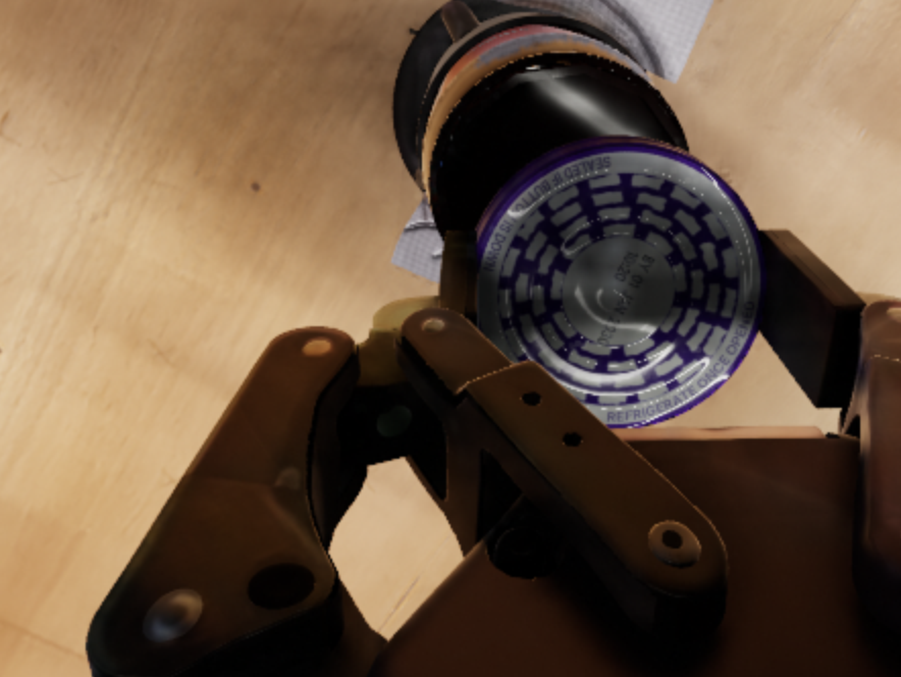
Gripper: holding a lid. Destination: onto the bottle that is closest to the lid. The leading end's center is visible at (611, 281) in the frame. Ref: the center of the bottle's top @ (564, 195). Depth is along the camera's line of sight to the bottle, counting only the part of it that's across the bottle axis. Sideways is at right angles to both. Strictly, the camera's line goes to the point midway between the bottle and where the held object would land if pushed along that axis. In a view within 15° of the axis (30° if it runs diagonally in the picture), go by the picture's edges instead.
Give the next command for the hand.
Tilt the lid's back end 2 degrees left and 4 degrees away from the camera, pivoting on its leading end. Move the lid 1 mm left and 21 mm toward the camera. Then push it straight on.
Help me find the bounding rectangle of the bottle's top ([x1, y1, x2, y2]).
[437, 66, 691, 313]
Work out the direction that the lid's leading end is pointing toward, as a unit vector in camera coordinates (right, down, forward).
[-0.02, -0.20, 0.98]
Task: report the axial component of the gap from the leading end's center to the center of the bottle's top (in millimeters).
8 mm
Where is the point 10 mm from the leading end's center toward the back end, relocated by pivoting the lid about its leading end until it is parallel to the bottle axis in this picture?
(620, 298)
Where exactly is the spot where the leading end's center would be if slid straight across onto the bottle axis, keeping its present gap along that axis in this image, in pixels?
(569, 205)
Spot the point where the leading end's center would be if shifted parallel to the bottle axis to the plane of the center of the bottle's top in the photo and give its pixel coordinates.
(605, 268)
